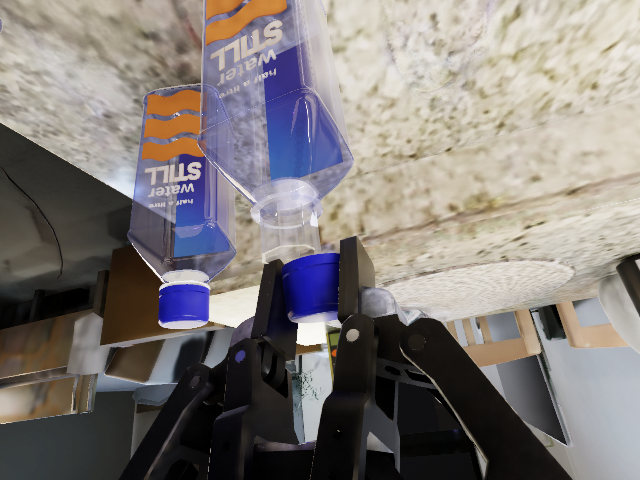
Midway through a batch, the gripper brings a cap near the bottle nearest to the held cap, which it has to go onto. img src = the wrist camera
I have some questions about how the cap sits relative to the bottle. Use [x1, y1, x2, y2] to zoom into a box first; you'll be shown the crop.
[250, 190, 420, 360]
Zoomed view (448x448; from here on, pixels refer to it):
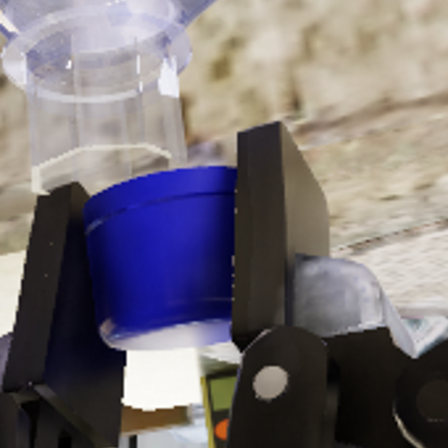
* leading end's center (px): [178, 199]
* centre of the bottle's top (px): [108, 175]
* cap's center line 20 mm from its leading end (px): [196, 320]
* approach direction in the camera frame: [-0.12, -0.91, 0.40]
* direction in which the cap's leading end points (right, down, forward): [-0.14, -0.92, 0.35]
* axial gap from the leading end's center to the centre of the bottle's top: 3 mm
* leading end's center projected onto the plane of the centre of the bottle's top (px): [176, 180]
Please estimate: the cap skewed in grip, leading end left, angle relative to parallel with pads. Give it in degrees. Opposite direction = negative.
0
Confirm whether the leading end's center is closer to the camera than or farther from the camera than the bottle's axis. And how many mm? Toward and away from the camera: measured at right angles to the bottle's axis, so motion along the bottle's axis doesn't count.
farther, 5 mm
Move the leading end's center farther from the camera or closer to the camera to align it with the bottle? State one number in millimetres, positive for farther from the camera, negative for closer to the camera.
-5
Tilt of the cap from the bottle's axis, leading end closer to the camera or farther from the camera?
closer
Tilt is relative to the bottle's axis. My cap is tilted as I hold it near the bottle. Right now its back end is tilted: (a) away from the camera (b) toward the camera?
a
